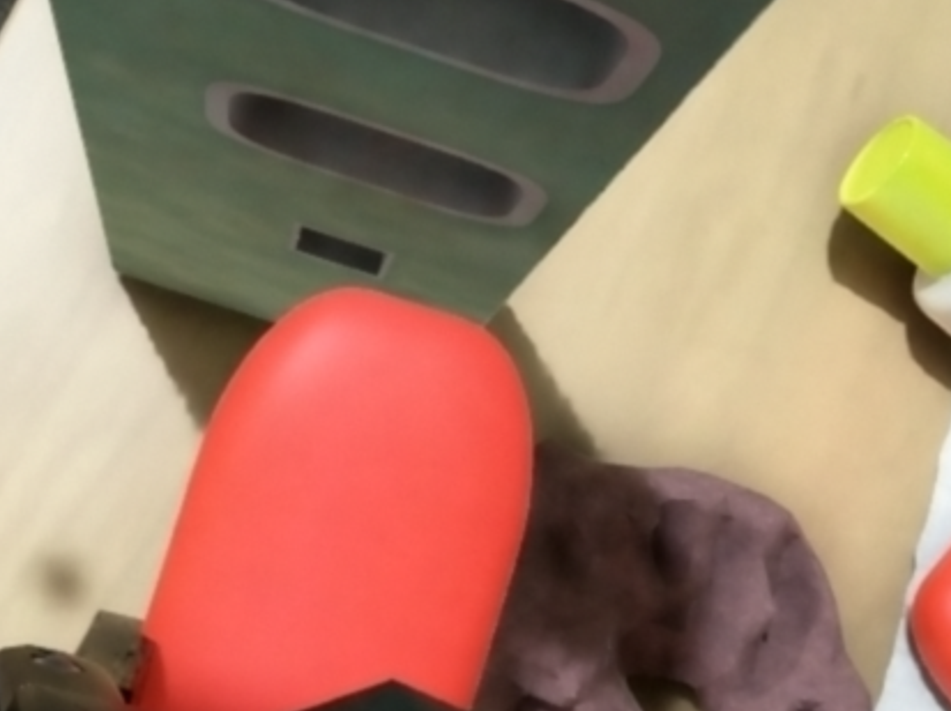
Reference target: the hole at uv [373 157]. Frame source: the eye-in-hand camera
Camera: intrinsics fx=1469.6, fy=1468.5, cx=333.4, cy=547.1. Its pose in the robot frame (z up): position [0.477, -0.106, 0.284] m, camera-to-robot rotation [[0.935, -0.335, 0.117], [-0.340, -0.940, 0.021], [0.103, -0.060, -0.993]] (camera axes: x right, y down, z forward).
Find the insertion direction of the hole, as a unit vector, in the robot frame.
[0.60, 0.80, 0.00]

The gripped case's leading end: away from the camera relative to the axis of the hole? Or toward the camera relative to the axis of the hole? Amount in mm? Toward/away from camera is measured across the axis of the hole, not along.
Toward, 14.2 mm

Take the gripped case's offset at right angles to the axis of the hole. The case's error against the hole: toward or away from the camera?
Toward

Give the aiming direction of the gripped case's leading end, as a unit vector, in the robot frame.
[0.57, 0.79, 0.23]

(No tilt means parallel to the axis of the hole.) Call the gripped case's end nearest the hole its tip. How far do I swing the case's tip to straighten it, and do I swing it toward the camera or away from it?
13°, away from the camera

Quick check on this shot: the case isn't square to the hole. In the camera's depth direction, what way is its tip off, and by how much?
Toward the camera, 13°

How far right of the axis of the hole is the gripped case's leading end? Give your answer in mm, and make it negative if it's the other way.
10.3

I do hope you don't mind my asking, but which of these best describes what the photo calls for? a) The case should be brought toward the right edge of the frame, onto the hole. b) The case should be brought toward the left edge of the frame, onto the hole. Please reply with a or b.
b

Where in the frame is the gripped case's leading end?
[418, 305]

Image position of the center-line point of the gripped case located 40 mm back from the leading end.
[317, 630]

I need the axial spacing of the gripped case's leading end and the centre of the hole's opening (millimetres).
20.2 mm

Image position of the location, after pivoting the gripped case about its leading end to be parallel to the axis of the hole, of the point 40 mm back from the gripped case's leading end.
[317, 638]

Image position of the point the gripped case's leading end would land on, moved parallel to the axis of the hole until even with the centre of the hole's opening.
[467, 142]
